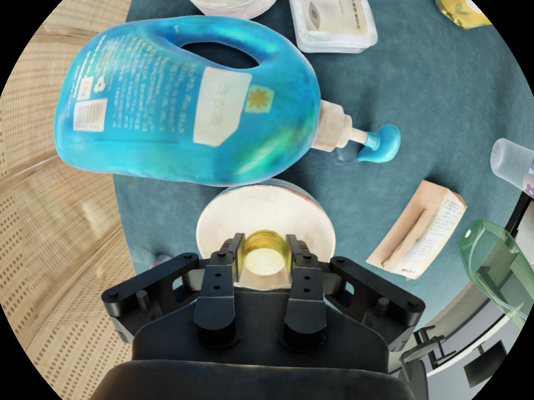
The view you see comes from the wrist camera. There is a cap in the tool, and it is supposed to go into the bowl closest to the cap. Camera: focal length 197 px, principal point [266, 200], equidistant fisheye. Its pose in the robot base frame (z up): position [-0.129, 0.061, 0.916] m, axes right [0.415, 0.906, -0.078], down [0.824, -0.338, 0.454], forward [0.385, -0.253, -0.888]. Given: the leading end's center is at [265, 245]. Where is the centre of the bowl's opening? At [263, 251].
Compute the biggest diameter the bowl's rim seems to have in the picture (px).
134
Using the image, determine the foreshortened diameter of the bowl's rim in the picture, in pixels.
103
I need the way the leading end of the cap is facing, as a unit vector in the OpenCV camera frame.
[0.01, -0.46, 0.89]
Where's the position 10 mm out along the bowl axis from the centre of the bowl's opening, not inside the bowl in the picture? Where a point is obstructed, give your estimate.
[262, 259]
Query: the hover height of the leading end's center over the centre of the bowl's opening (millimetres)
1.4
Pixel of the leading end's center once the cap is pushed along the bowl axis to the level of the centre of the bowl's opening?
[265, 244]
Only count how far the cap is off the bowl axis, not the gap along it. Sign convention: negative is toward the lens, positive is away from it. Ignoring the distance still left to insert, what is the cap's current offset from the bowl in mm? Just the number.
-7.5
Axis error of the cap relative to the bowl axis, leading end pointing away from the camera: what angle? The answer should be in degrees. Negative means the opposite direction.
0
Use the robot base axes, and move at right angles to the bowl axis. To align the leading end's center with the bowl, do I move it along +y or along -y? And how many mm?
4.2 mm -y
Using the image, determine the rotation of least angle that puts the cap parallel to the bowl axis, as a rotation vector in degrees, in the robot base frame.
[3, -2, 0]
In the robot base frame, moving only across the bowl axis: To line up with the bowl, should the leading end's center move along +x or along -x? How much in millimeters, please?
6.3 mm +x
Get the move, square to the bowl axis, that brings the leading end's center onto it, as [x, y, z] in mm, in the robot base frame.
[6.3, -4.2, 0.0]
